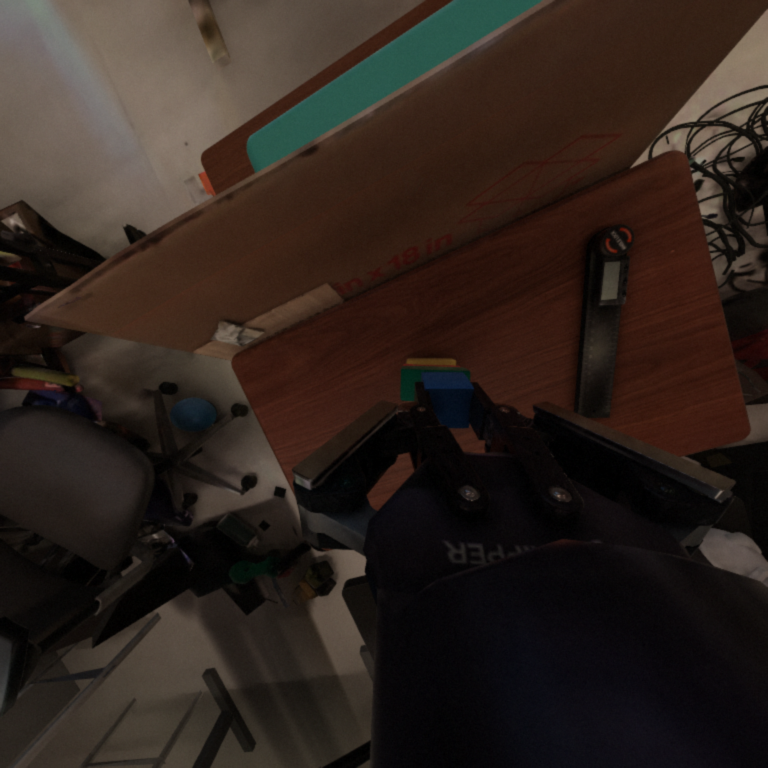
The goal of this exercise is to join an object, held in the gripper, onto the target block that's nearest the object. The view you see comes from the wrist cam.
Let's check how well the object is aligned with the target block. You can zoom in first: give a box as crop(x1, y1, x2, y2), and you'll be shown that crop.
crop(380, 340, 500, 460)
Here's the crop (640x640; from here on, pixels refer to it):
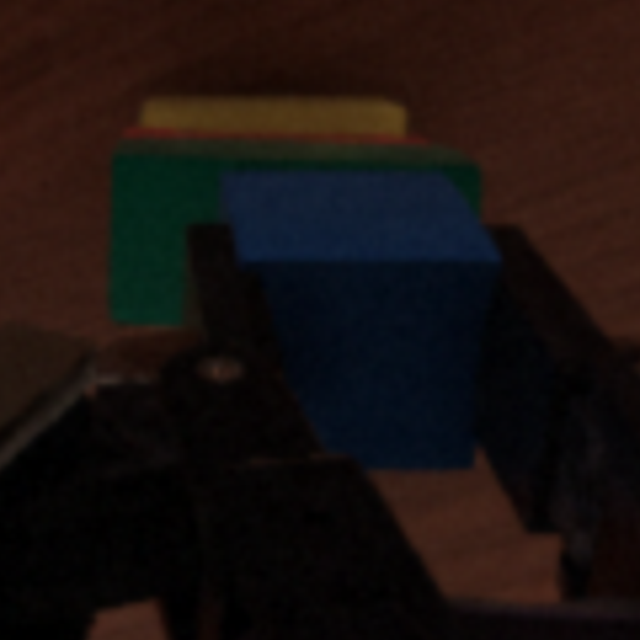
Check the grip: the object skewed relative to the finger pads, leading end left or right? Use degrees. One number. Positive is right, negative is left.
0
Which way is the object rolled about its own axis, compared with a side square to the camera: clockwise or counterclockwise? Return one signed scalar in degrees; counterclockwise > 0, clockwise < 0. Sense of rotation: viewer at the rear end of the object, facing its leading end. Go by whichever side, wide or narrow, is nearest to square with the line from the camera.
-23
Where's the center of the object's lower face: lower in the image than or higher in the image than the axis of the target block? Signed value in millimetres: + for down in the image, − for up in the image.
-3.1
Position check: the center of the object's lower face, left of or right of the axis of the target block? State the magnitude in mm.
Right, 2.0 mm
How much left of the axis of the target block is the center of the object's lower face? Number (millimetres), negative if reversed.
-2.0
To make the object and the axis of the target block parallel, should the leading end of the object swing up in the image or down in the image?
Down
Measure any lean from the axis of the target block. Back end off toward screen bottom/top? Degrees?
Toward screen bottom, 14°
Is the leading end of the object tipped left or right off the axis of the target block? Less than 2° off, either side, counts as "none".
Left
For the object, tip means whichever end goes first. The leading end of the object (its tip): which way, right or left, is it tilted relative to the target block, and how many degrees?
Left, 4°
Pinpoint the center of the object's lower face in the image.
(323, 267)
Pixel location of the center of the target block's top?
(291, 246)
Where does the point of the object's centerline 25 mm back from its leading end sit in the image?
(358, 355)
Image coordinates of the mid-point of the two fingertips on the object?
(340, 292)
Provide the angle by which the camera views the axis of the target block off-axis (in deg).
11°
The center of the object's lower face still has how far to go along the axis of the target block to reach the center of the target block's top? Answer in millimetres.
Can't tell exactly from nearly end-on: probably 16 to 38 mm. A look from the side would help.
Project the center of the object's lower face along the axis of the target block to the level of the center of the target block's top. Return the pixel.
(303, 228)
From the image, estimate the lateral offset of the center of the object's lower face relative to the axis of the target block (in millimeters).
3.6 mm
